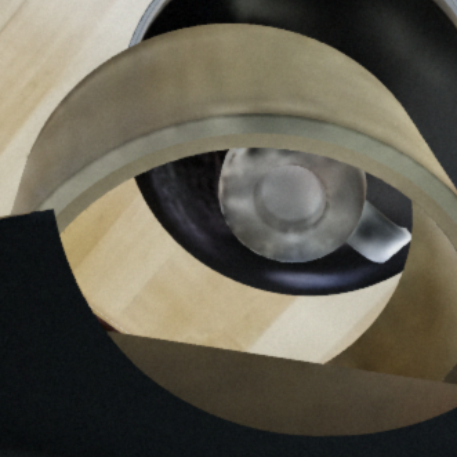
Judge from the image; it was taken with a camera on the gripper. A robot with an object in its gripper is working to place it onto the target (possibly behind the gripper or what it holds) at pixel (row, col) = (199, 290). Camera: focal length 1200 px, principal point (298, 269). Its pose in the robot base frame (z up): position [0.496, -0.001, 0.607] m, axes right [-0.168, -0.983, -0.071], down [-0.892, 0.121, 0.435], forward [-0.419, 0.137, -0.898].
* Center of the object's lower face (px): (230, 229)
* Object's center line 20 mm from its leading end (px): (240, 283)
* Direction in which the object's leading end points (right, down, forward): [-0.11, -0.40, 0.91]
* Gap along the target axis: 0.0109 m
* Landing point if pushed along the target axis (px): (239, 202)
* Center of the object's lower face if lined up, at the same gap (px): (284, 227)

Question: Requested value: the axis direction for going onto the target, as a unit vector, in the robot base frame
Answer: [0.00, 0.00, -1.00]

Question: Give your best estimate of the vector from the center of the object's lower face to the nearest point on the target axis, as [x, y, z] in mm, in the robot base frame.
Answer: [-0.7, -8.3, 0.0]

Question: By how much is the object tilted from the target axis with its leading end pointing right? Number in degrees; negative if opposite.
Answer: -10

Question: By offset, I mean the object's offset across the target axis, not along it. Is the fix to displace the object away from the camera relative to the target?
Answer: No

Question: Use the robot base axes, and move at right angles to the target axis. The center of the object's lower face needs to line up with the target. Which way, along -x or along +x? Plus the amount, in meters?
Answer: 0.0007 m -x

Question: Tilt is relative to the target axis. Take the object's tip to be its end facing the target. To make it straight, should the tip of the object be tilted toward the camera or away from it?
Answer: The tip should be tilted 4° toward the camera.

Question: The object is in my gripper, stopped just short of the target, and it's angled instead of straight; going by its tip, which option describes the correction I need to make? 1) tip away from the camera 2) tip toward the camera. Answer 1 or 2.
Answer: 2
